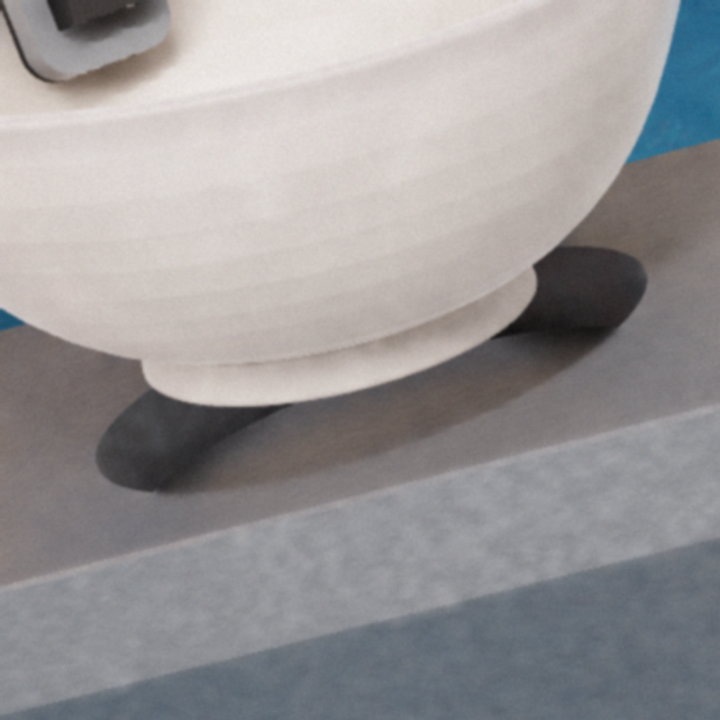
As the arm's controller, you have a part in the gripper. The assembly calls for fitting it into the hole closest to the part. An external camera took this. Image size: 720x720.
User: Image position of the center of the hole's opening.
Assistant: (372, 364)

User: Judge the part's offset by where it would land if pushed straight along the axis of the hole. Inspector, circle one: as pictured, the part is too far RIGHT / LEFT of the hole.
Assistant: Left

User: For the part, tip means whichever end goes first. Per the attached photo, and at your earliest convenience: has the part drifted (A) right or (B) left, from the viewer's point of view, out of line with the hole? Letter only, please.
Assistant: B

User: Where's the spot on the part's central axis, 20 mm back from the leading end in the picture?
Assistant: (309, 191)

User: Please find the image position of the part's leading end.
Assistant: (341, 326)

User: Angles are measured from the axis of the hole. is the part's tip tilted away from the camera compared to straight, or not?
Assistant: yes

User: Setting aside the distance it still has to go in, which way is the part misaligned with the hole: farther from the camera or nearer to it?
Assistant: Farther

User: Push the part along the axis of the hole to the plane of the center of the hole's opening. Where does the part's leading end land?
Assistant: (352, 358)

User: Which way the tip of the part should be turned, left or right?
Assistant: It should be turned to the right.

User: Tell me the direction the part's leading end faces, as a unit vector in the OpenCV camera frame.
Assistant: [0.19, 0.89, 0.40]

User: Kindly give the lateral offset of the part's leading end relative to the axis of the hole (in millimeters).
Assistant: 6.5
